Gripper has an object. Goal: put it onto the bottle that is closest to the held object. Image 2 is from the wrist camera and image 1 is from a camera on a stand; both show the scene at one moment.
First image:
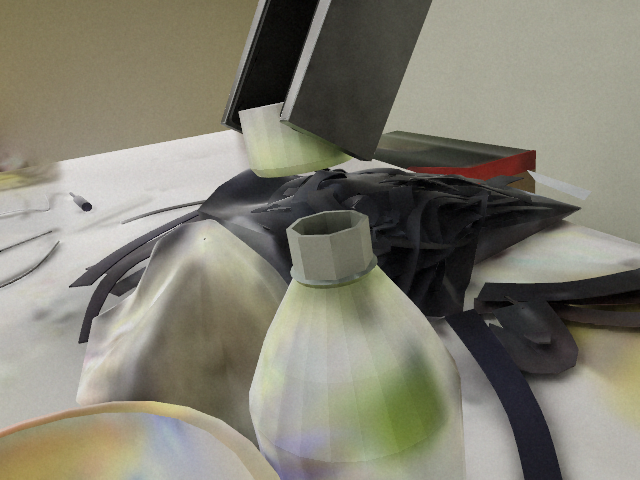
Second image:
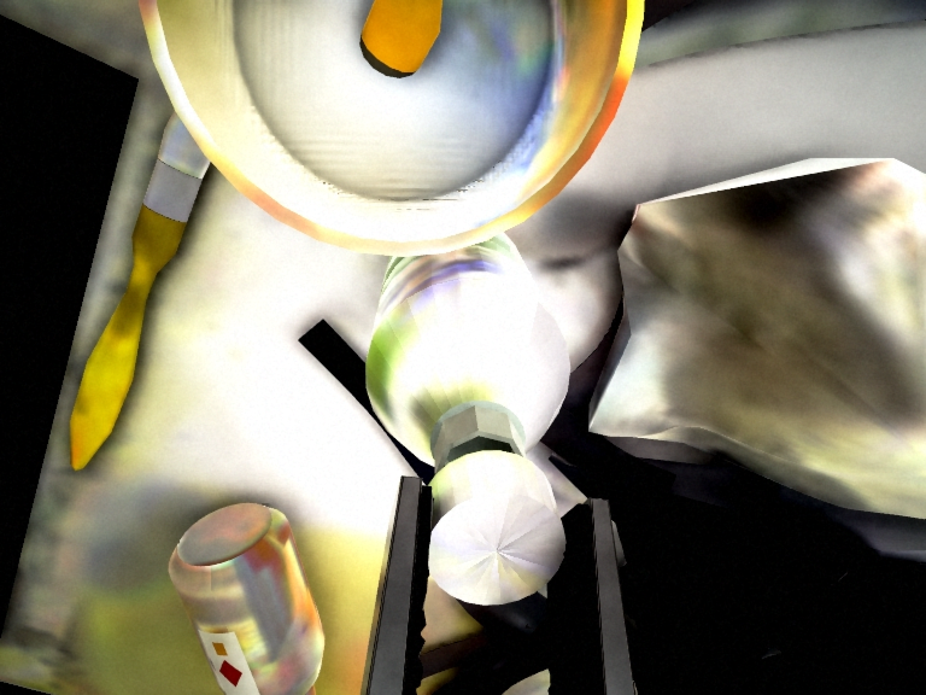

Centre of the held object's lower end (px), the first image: (305, 164)
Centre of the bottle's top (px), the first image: (326, 222)
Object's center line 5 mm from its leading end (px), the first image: (301, 145)
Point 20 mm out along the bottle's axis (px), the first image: (316, 152)
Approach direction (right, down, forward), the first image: [0.15, 0.93, 0.35]
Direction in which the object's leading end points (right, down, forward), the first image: [0.18, 0.93, 0.32]
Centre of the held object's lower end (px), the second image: (486, 500)
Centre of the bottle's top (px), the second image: (481, 471)
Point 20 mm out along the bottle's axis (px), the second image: (488, 523)
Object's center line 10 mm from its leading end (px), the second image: (492, 530)
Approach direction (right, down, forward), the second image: [-0.04, -0.39, 0.92]
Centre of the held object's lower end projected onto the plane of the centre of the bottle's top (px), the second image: (480, 456)
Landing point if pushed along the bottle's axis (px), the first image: (316, 227)

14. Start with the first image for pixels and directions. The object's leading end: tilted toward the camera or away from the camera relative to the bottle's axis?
Toward

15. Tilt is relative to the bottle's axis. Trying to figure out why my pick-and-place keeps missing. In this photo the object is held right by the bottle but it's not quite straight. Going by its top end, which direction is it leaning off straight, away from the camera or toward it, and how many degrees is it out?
Away from the camera, 2°

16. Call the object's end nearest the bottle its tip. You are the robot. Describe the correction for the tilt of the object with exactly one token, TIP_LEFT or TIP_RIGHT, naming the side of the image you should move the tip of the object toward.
TIP_LEFT

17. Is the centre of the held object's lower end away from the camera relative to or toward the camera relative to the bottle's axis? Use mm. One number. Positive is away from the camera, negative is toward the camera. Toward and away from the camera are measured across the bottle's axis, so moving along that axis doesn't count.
-3.0

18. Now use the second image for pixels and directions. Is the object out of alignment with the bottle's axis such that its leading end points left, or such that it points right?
Left

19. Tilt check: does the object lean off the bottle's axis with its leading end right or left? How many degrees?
3° left
